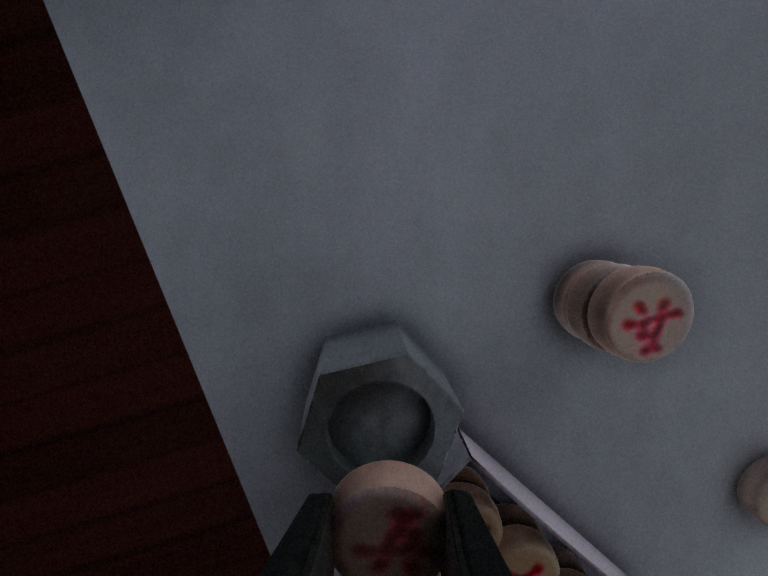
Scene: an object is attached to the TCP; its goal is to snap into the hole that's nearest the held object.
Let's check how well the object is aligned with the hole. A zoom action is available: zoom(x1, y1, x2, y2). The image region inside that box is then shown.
zoom(220, 266, 530, 576)
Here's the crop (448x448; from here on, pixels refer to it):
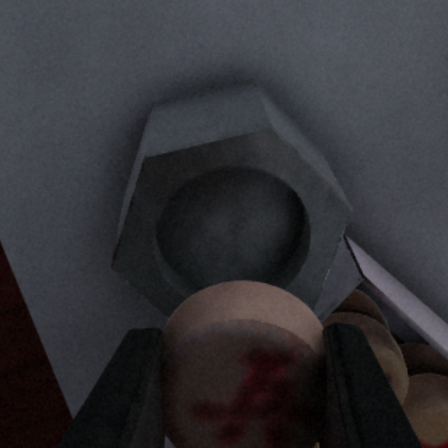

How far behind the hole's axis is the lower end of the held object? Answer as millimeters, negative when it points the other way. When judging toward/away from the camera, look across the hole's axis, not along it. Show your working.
Leading end at (244, 351), hole at (232, 239)
Gap along the axis ≈ 22.0 mm
Pushed straight in, it lands at (232, 269)
Its miss has a component of 29.3 px away from the viewer
Scale that way ≈ 4.82 px/mm
Offset = 29.3 / 4.82 = 6.1 mm
=> 6.1

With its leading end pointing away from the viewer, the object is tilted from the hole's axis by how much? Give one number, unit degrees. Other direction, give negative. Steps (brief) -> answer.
Leading end at (244, 351)
10 mm back along its center line: (242, 402)
If it were straight, that would be at (250, 402)
The difference has a component of 1.1 px toward the viewer
At about 6.16 px/mm, that's 1.1 / 6.16 = 0.2 mm
Its rear end leans asin(0.2 / 10) = 1° that way, so its leading end points away from the viewer
=> 1
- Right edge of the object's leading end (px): (328, 343)
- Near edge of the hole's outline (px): (222, 166)
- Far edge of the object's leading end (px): (254, 423)
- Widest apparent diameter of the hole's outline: 159 px
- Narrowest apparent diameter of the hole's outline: 143 px
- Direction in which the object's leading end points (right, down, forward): [0.03, -0.20, 0.98]
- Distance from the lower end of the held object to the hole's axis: 6.1 mm
